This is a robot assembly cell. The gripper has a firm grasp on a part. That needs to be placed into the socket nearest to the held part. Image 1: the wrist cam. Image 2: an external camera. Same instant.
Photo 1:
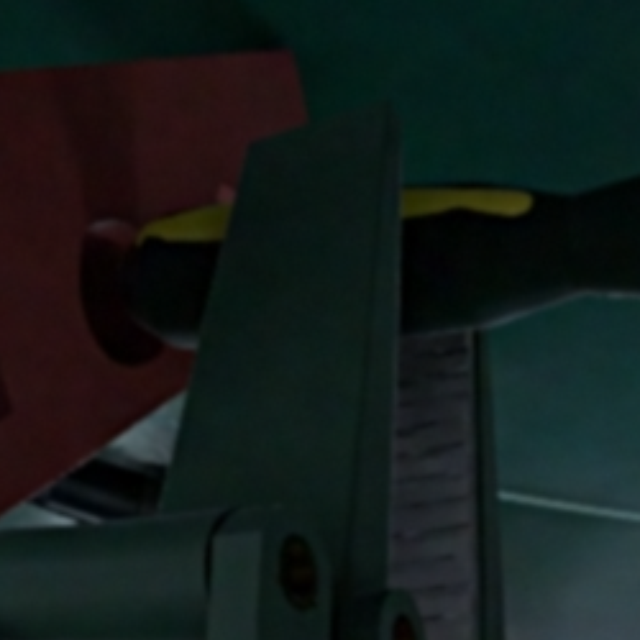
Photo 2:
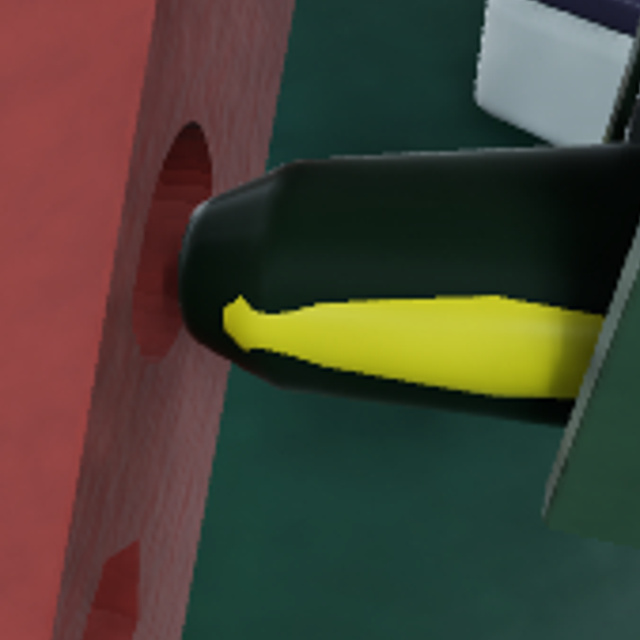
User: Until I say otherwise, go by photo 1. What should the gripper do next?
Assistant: Tilt the part's rear end 4 degrees up in the image and 5 degrees farther from the camera, pivoting on its leading end. Move the part 1.7 mm down in the image and 2.3 mm closer to the camera. Then push it straight in.
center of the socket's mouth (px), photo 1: [125, 293]
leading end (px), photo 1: [136, 282]
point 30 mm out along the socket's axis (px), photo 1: [279, 269]
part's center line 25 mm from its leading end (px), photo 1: [257, 274]
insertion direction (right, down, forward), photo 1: [-0.92, 0.21, 0.33]
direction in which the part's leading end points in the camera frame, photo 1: [-0.90, 0.14, 0.42]
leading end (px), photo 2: [185, 270]
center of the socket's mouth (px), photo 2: [175, 244]
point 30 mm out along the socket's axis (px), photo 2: [530, 288]
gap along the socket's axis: 1.1 mm
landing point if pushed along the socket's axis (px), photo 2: [174, 269]
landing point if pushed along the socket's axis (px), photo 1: [131, 283]
